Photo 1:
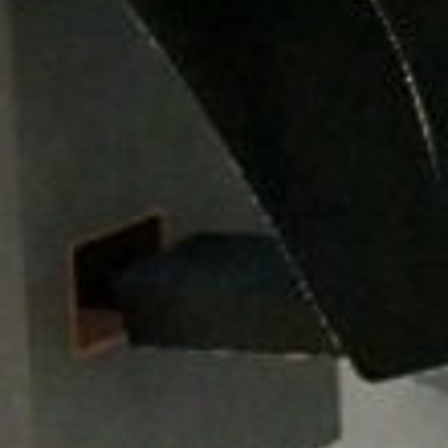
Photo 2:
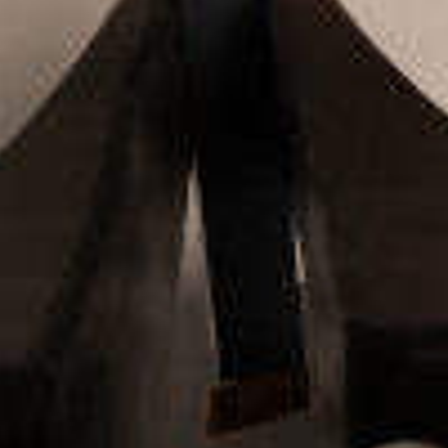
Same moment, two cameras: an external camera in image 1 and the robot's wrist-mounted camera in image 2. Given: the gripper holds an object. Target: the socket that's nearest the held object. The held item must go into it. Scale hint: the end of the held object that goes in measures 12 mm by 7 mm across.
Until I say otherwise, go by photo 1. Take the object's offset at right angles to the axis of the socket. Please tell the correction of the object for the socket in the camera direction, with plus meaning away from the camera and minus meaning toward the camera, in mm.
+2 mm
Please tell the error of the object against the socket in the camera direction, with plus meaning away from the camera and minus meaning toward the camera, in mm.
-2 mm
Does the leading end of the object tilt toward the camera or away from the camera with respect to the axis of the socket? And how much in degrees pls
away, 16.2°
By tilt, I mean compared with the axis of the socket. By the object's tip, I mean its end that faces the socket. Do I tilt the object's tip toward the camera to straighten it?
Yes.
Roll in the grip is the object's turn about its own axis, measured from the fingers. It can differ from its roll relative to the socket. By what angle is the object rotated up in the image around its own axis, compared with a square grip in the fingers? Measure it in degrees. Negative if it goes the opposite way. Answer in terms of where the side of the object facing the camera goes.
-11.0
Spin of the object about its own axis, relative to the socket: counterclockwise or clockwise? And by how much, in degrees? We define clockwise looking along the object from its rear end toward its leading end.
counterclockwise, 11.2°
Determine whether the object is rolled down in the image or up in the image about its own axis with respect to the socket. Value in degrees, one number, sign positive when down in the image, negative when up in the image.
+11.2
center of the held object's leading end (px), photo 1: (162, 289)
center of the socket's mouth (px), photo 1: (119, 282)
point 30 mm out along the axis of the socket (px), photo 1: (392, 309)
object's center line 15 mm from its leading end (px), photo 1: (271, 294)
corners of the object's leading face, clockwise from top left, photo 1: (107, 280), (196, 230), (217, 297), (128, 348)
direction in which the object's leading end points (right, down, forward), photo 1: [-0.78, -0.01, 0.63]
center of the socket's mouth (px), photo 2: (258, 398)
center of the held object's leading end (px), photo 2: (258, 358)
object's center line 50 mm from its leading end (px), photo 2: (225, 30)
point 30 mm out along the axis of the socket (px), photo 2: (185, 212)
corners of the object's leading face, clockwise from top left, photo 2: (212, 349), (293, 333), (306, 367), (220, 385)
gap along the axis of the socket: 6 mm
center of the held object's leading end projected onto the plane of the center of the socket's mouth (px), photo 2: (273, 396)
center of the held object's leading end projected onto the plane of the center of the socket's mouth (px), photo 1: (107, 283)
